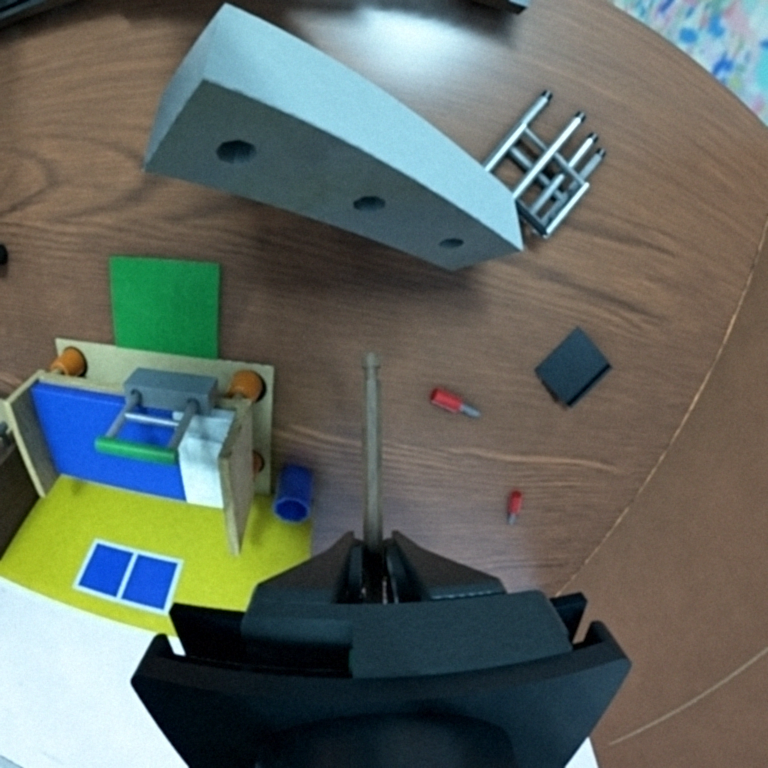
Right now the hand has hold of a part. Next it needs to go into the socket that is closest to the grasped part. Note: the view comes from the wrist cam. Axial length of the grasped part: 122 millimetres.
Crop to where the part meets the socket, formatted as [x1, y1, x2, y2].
[140, 110, 510, 480]
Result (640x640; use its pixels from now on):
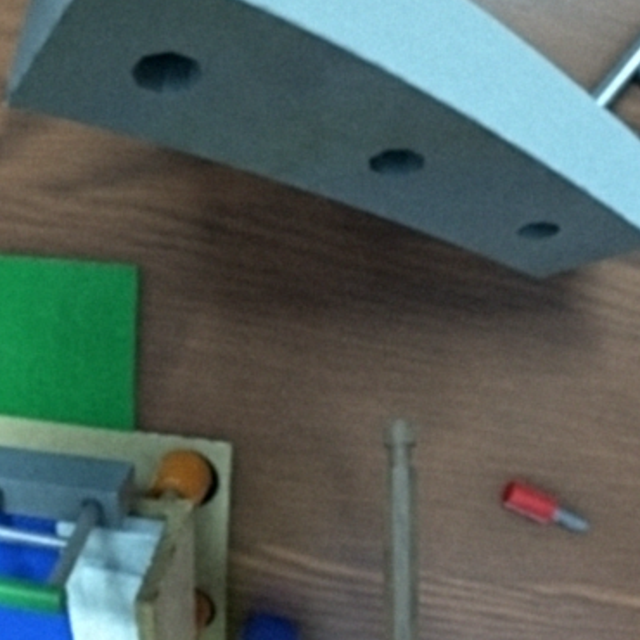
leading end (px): [399, 419]
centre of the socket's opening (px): [396, 162]
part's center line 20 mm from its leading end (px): [400, 506]
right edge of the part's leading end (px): [414, 419]
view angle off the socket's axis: 60°
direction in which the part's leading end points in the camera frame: [-0.01, -1.00, 0.05]
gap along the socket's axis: 66.1 mm
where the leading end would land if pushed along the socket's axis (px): [385, 164]
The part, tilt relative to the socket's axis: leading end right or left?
right
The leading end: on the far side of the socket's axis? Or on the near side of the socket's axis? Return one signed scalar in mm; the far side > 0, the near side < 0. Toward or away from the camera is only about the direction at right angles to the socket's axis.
+0.3
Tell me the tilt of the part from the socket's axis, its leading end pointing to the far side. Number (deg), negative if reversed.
-1
